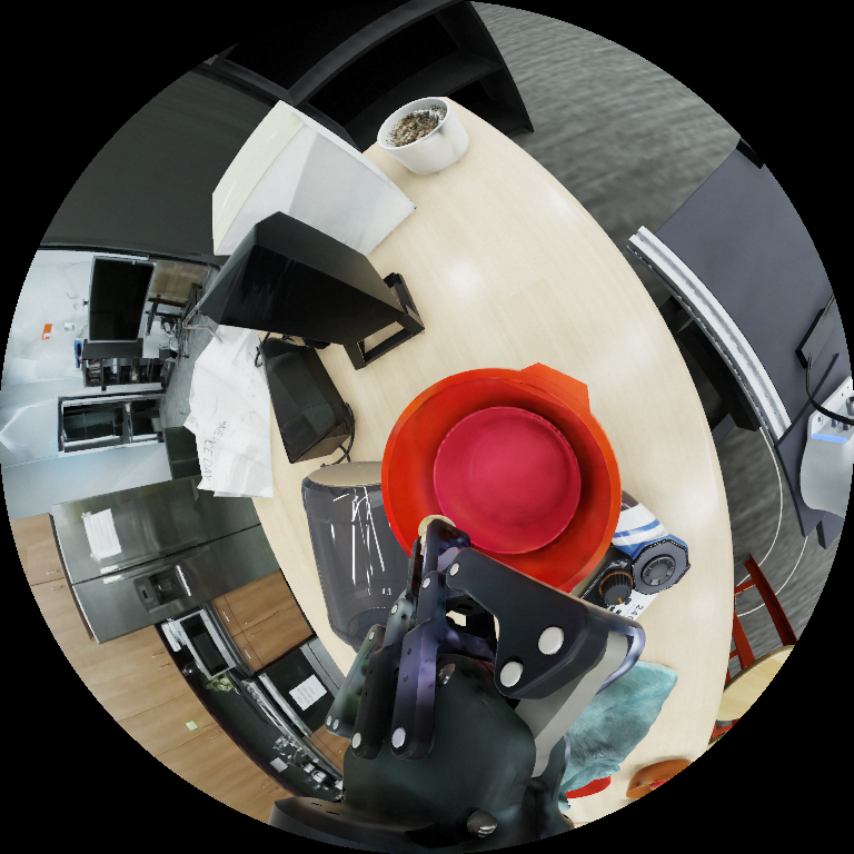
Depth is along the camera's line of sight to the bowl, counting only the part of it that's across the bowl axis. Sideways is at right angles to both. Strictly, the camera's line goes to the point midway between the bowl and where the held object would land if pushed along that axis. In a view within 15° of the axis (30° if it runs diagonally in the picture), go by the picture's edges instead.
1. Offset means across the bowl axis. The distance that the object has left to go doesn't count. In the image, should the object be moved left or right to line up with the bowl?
Right
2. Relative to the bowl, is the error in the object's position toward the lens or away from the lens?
Away from the lens
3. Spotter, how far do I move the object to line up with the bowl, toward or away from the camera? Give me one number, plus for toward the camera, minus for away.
+23 mm
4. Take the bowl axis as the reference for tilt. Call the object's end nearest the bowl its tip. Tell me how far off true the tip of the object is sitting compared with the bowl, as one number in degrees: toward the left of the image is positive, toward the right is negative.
15°
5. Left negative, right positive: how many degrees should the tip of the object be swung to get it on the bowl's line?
15°
